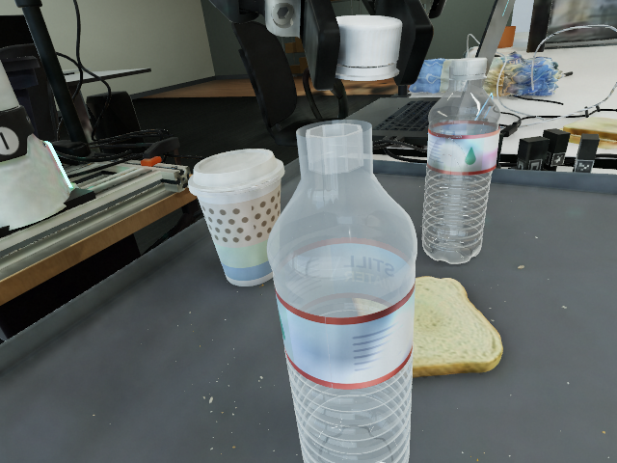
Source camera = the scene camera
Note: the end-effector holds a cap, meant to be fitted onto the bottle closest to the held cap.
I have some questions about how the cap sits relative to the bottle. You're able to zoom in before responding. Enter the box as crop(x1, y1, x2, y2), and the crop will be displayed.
crop(250, 0, 450, 200)
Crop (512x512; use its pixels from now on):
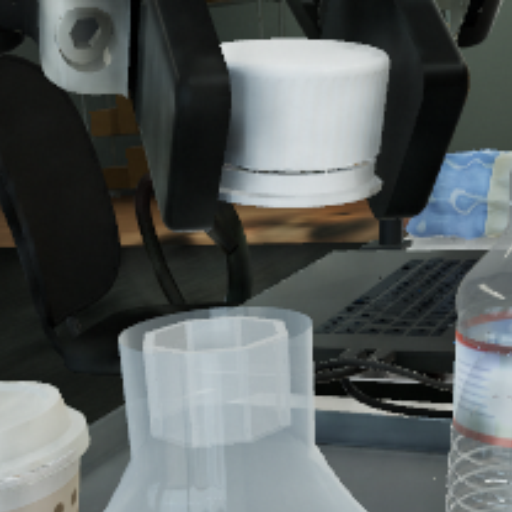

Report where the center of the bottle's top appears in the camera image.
[214, 333]

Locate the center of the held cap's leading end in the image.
[282, 184]

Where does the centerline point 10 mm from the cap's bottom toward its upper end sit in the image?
[288, 105]

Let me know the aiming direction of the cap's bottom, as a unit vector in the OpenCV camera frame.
[0.01, 0.81, 0.59]

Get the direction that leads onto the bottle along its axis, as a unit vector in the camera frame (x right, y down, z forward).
[0.09, 0.88, 0.46]

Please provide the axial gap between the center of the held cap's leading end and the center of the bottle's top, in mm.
17.8

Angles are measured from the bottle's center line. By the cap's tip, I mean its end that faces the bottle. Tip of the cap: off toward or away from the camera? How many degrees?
Away, 7.7°

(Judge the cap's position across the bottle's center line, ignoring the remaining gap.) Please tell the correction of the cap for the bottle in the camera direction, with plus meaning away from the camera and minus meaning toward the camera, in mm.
-9.0 mm

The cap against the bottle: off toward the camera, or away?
away
